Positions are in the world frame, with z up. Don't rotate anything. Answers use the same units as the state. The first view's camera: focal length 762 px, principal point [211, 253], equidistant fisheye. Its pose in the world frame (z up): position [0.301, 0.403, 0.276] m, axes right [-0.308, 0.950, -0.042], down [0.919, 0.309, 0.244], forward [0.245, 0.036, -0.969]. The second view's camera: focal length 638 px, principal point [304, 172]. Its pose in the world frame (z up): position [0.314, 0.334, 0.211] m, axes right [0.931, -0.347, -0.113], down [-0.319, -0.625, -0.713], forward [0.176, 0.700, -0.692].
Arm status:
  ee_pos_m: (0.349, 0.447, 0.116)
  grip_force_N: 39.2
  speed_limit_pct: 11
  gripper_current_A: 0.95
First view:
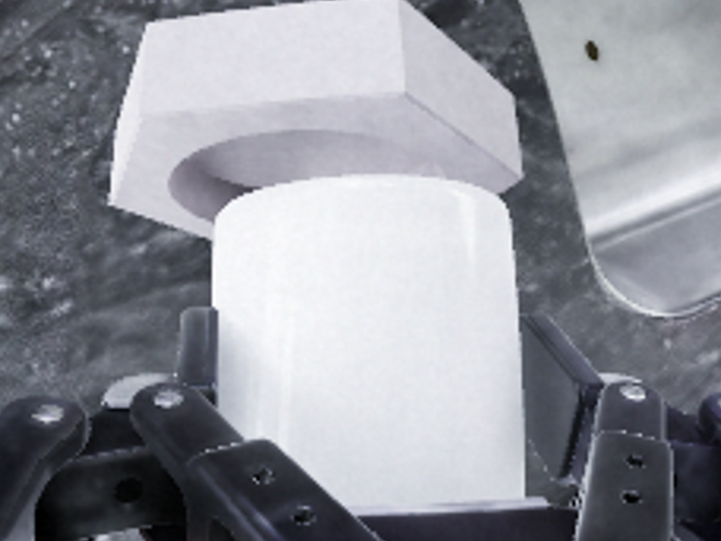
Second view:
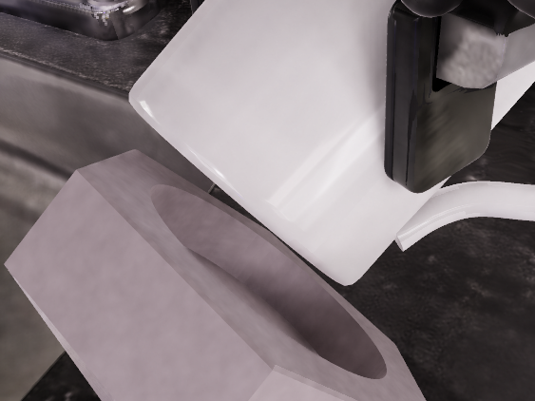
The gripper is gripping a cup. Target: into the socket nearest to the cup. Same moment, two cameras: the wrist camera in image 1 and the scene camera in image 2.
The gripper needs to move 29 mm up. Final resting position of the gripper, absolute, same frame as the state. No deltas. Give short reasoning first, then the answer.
Now at (0.349, 0.447, 0.116)
Move by (0.000, 0.000, 0.029)
x: 0.349 + 0.000 = 0.349
y: 0.447 + 0.000 = 0.447
z: 0.116 + 0.029 = 0.145
Final answer: (0.349, 0.447, 0.145)

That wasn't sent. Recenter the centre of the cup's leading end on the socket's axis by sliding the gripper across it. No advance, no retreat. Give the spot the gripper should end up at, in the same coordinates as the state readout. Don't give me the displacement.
(0.359, 0.439, 0.104)
